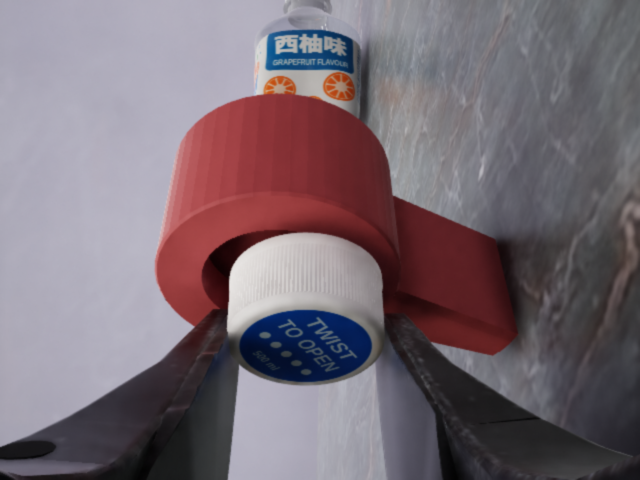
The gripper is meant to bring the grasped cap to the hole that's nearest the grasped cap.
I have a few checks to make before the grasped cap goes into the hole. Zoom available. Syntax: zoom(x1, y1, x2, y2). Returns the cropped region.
zoom(80, 90, 470, 480)
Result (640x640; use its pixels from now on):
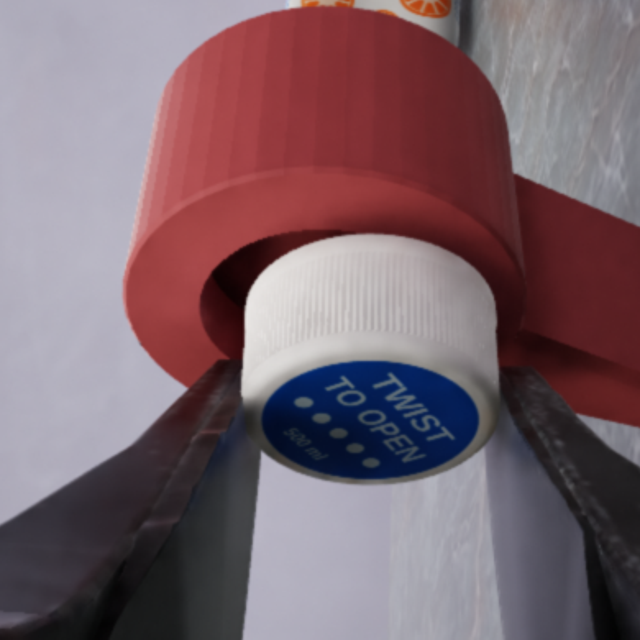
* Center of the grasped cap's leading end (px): (370, 316)
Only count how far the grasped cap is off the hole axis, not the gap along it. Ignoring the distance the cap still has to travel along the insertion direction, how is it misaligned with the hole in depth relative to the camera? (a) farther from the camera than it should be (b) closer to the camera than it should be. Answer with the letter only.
b
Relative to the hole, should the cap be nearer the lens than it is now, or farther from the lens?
Farther
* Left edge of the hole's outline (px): (199, 313)
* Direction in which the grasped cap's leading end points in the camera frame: [-0.01, -0.75, 0.66]
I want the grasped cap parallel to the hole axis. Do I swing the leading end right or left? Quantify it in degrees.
0.0°
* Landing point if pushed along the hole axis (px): (370, 300)
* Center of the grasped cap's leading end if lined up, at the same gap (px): (325, 330)
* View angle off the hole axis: 51.2°
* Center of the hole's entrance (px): (325, 315)
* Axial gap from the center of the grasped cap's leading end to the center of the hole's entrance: 2.4 mm
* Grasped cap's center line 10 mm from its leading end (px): (370, 383)
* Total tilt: 1.1°
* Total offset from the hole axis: 6.4 mm
